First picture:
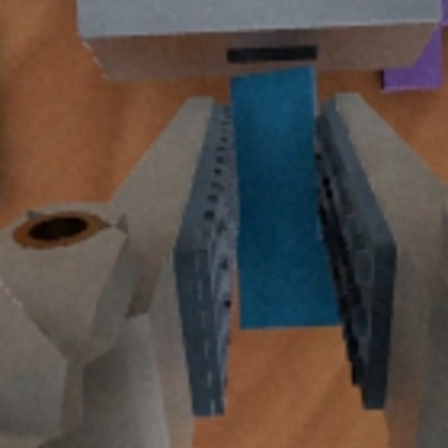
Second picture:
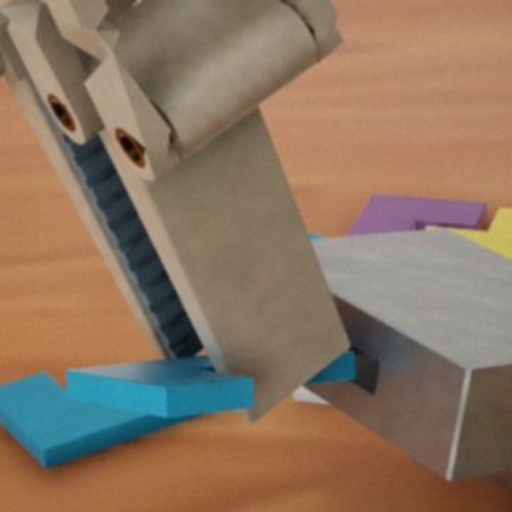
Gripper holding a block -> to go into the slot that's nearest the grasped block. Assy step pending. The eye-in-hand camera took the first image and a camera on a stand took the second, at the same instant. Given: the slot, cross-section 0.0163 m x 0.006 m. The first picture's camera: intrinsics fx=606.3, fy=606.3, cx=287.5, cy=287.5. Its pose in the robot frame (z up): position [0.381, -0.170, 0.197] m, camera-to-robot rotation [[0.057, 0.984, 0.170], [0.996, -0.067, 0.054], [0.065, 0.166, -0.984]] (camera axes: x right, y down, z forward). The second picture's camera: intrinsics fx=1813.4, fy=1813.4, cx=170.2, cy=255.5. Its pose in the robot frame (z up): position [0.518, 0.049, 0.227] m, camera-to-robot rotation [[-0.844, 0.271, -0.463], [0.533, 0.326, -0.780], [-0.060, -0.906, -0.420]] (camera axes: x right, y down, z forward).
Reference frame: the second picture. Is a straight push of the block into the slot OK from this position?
Not yet. Roll the block 17.5 degrees clockwise, as seen from its back end. Then guide it straight in.
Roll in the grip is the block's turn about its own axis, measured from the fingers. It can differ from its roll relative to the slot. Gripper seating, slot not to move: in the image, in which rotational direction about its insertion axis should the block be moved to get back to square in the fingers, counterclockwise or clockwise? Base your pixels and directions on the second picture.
Clockwise
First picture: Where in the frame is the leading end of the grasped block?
(273, 75)
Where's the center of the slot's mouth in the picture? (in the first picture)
(272, 54)
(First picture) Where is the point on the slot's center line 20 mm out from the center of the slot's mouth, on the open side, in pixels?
(280, 165)
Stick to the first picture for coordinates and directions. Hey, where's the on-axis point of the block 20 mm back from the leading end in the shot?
(277, 187)
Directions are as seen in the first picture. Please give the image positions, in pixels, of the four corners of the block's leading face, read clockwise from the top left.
(229, 76), (310, 64), (316, 74), (237, 85)
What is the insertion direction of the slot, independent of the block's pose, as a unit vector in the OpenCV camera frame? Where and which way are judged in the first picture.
[-0.07, -1.00, 0.04]
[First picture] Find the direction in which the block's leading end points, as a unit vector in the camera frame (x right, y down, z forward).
[-0.04, -1.00, 0.05]
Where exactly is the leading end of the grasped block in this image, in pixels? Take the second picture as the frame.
(327, 361)
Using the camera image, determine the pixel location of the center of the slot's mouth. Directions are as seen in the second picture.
(347, 360)
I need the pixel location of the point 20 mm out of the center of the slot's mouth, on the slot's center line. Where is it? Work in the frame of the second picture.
(248, 373)
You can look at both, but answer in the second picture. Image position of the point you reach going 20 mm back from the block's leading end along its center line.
(226, 372)
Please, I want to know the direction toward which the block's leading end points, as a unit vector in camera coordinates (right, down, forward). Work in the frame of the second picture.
[0.85, -0.06, 0.52]
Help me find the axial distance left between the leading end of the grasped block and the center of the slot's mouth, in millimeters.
3.9
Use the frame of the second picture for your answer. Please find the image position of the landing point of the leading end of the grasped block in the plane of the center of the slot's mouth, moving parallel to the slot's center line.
(346, 359)
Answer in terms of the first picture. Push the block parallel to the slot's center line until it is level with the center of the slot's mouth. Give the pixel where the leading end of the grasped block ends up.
(271, 54)
